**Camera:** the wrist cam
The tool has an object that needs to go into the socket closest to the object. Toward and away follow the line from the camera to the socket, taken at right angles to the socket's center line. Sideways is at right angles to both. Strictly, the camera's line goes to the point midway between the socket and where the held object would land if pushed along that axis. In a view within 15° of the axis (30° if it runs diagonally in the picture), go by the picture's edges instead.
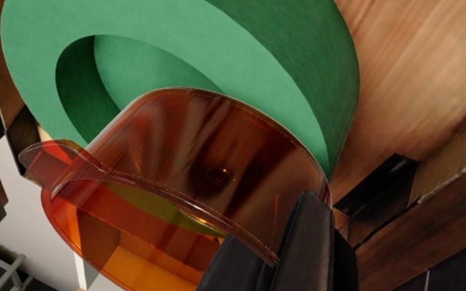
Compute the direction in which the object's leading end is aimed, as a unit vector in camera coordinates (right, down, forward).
[0.36, -0.69, 0.63]

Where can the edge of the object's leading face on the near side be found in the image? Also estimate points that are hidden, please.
(273, 115)

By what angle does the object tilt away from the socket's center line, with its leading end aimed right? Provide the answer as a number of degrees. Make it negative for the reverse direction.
-1

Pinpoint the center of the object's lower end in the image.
(223, 173)

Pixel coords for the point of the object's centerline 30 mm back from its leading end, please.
(183, 245)

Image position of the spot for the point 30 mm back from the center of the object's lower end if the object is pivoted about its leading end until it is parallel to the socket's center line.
(182, 245)

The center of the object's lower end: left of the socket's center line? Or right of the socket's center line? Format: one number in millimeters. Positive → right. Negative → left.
27

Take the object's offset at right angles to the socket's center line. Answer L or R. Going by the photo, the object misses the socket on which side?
R

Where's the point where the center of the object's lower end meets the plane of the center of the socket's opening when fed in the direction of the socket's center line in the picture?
(226, 168)

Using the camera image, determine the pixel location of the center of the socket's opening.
(157, 136)

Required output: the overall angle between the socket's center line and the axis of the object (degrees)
1 degree
